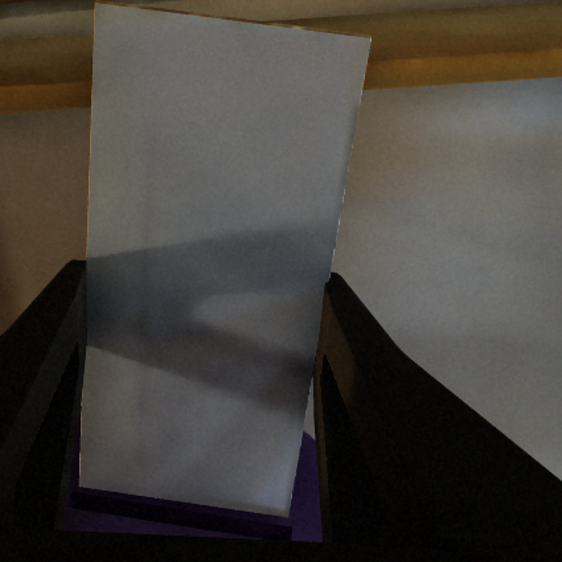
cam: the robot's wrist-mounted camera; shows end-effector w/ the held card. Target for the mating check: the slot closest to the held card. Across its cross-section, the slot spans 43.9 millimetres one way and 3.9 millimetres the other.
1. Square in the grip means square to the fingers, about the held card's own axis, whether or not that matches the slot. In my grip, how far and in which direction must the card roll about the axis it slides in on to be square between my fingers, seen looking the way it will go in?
7° counterclockwise
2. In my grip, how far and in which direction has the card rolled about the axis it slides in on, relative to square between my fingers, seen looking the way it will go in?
7° clockwise
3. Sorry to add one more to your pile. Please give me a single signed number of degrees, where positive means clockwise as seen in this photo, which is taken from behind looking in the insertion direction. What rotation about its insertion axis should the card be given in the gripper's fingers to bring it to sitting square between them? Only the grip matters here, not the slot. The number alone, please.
-7
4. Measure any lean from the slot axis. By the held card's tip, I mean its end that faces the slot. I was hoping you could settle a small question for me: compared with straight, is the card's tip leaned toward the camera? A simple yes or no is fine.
Yes
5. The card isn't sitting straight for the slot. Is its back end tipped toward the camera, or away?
Away
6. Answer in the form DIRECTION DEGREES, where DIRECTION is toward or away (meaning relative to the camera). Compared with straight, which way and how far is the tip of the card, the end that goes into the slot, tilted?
toward 8
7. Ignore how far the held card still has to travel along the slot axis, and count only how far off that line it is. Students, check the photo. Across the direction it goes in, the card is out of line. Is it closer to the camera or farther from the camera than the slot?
Farther
